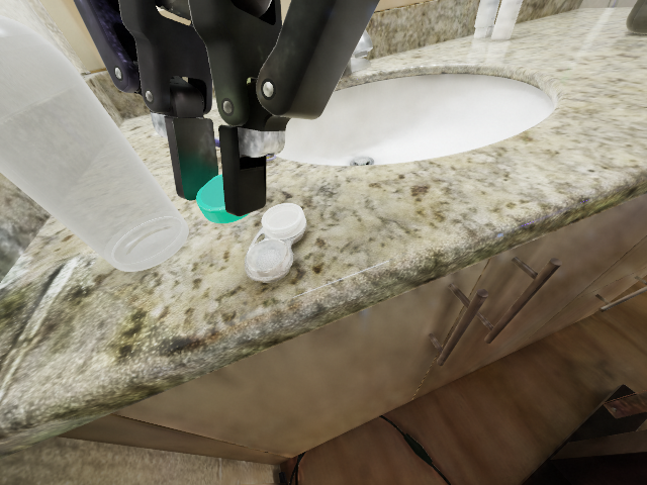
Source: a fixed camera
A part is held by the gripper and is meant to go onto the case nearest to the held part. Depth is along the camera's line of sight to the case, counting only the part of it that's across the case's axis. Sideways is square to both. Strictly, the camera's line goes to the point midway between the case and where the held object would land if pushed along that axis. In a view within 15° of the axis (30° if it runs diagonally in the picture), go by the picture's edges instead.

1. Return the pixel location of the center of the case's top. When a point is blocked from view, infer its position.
(266, 253)
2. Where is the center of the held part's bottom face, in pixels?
(231, 201)
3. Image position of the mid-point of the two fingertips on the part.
(223, 201)
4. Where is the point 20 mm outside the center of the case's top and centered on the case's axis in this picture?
(255, 230)
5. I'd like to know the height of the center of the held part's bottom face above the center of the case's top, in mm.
37
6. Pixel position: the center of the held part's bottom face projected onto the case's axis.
(244, 206)
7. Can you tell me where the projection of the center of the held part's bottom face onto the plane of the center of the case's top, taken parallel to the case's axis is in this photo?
(254, 248)
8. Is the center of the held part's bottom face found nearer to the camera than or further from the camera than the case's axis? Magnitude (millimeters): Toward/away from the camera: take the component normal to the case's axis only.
9 mm further
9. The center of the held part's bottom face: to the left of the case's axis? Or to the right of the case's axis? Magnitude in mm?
5 mm left
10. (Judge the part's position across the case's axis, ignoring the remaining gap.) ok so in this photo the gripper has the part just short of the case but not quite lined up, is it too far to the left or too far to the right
too far to the left
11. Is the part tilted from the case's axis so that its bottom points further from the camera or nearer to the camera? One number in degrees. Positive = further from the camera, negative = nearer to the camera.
+8.2
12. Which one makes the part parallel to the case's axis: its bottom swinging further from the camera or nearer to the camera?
nearer
